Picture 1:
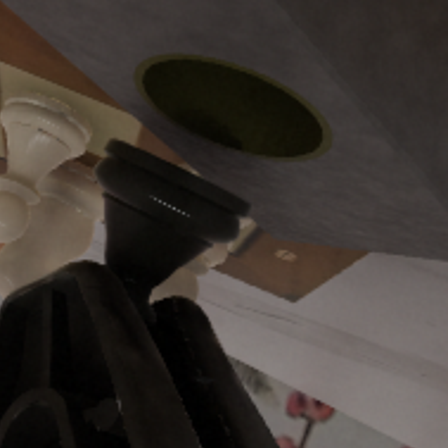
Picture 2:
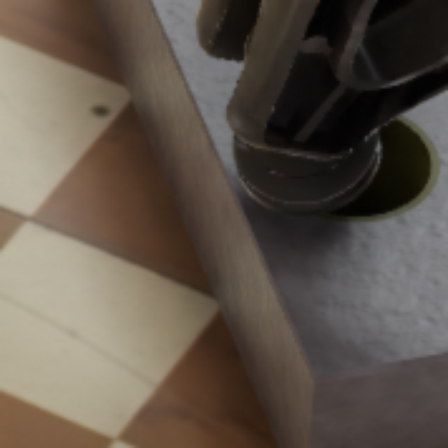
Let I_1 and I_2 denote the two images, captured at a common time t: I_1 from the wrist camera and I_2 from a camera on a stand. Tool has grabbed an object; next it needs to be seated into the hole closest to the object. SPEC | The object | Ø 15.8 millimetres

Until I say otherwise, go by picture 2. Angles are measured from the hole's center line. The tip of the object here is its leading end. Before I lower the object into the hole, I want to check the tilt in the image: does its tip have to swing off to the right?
No

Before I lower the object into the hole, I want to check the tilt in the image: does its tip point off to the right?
Yes

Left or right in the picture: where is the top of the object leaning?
Left

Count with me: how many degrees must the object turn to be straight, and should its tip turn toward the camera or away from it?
15 degrees, toward the camera.

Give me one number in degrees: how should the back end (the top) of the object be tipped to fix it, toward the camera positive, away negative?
-15°

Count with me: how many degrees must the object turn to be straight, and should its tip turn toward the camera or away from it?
15 degrees, toward the camera.

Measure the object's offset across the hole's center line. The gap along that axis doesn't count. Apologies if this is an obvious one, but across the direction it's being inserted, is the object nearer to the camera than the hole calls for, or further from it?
nearer

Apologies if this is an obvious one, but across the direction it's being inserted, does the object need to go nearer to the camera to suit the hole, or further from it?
further

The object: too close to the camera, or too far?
Too close

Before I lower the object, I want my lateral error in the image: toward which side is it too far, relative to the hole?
The left.
